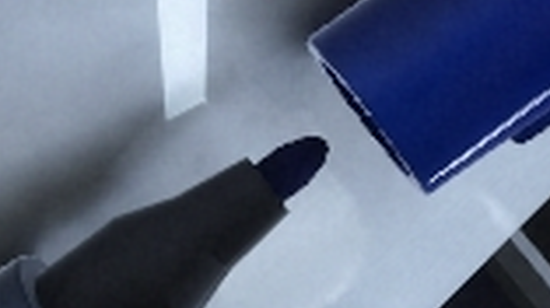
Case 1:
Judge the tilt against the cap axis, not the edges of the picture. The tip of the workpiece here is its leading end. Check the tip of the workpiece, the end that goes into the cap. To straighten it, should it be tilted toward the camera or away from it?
Toward the camera
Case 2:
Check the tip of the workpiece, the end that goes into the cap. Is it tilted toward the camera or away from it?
Away from it
